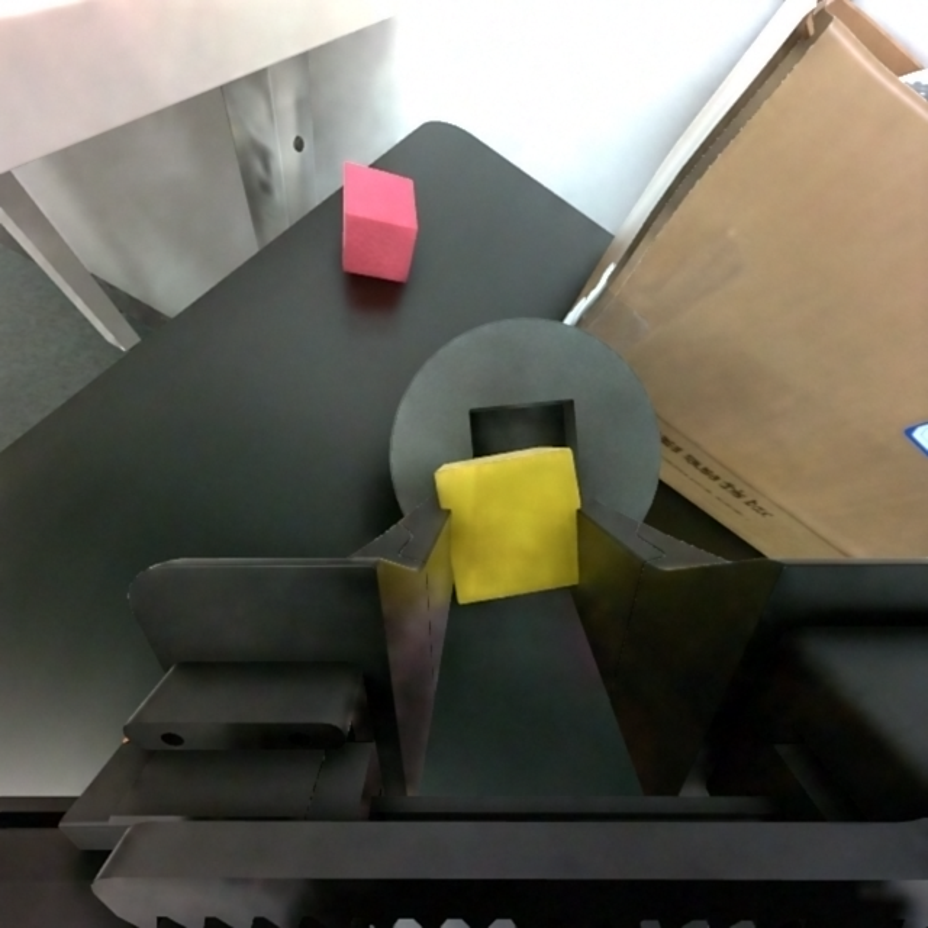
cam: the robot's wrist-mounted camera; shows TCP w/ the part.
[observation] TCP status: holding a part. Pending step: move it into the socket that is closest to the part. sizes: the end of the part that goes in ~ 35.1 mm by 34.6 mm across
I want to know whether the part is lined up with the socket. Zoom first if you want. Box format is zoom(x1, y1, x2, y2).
zoom(320, 340, 640, 660)
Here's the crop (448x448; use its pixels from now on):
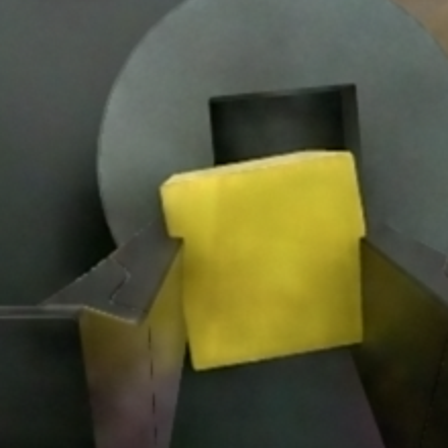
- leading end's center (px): [252, 230]
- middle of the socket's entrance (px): [288, 162]
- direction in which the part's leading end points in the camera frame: [0.01, -0.06, 1.00]
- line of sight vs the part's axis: 11 degrees
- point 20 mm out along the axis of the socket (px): [305, 164]

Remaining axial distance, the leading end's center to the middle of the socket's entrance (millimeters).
Can't tell exactly when looking along the axis: roughly 0 to 12 mm. A look from the side would help.
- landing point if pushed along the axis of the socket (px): [251, 229]
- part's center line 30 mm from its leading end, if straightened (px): [268, 254]

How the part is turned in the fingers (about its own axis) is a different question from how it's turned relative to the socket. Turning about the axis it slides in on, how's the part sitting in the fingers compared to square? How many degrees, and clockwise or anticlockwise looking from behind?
10 degrees anticlockwise

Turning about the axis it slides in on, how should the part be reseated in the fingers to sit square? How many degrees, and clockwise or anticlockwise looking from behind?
10 degrees clockwise

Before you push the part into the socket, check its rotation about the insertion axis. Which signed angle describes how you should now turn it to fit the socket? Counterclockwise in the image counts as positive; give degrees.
-5°

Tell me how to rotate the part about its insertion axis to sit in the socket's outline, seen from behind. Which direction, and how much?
Clockwise, 5 degrees

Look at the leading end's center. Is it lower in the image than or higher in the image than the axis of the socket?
lower

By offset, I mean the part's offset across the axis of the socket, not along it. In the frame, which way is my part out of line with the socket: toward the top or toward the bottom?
bottom
